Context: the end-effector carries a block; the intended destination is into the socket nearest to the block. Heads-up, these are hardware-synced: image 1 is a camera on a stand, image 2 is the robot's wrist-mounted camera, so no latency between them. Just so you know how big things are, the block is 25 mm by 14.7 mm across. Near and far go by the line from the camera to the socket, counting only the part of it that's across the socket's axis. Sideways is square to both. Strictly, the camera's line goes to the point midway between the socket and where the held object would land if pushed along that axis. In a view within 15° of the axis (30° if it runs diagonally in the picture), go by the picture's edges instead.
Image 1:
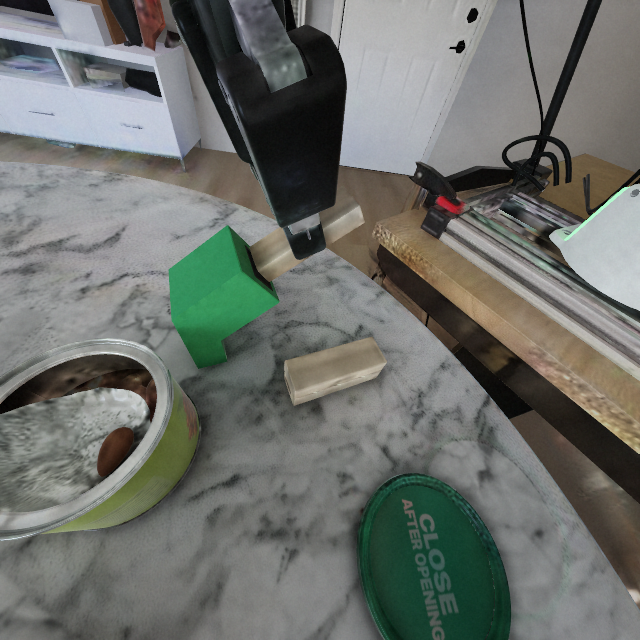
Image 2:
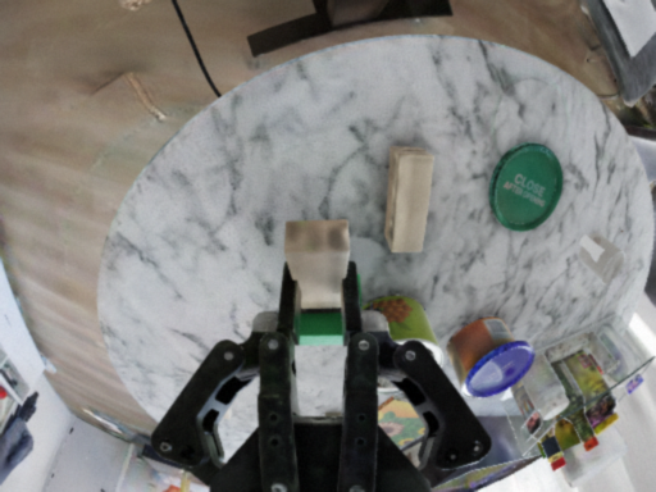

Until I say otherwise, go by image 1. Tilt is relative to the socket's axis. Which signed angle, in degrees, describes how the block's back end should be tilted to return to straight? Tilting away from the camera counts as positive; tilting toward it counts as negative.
-2°
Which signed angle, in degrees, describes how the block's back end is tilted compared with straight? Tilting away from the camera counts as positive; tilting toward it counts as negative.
+2°
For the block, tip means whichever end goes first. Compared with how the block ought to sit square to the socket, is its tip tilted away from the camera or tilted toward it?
Toward it
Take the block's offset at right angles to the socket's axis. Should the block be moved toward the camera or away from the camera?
toward the camera
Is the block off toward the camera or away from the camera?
away from the camera
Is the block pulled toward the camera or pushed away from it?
pushed
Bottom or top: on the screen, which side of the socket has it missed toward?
top
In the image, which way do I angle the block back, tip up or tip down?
Tip down
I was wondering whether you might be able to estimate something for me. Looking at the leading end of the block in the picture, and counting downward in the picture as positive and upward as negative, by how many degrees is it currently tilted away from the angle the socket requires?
-2°
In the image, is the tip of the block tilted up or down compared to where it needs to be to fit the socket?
up
